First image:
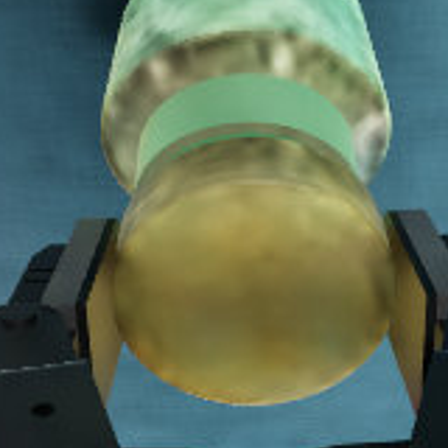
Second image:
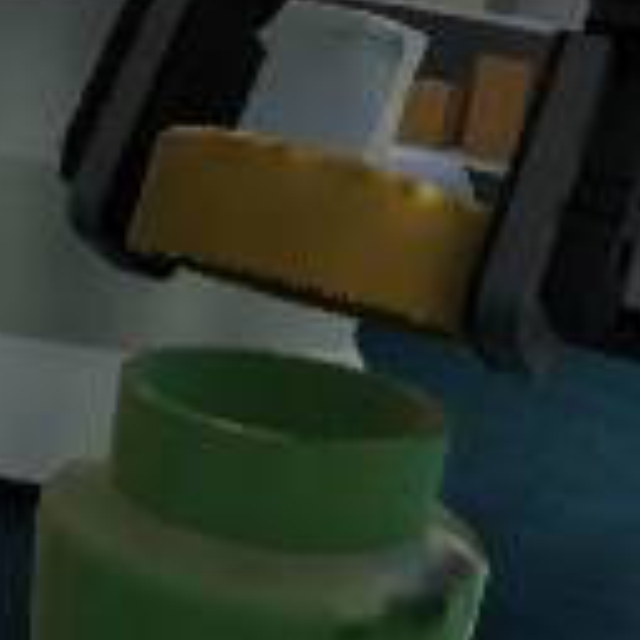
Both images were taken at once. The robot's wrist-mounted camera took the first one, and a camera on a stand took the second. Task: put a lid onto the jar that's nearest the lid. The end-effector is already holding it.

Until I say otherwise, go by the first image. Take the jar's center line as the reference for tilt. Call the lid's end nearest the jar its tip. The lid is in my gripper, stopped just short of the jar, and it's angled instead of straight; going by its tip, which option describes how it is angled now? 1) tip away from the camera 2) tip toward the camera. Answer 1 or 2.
1
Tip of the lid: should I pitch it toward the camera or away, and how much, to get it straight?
Toward, 15°
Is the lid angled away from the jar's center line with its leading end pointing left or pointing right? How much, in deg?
0°
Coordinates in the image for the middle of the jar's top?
[247, 206]
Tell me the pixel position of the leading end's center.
[252, 253]
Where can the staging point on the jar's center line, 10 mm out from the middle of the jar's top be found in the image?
[248, 247]
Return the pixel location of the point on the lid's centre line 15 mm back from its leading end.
[254, 306]
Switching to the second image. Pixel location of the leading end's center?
[308, 298]
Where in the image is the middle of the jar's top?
[286, 391]
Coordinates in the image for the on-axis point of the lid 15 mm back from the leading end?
[341, 182]
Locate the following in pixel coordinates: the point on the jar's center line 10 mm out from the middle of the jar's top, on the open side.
[299, 314]
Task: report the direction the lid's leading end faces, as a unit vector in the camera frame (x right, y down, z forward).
[-0.26, 0.96, -0.05]
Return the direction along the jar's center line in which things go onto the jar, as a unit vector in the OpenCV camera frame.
[-0.18, 0.96, 0.20]
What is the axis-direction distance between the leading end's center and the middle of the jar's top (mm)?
12 mm
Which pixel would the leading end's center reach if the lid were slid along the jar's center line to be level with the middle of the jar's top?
[293, 392]
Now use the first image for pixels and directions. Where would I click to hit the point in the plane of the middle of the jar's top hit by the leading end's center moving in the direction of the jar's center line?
[250, 203]
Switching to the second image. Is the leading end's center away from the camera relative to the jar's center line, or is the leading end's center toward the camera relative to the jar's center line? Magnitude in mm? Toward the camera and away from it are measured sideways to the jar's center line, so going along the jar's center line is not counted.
0 mm
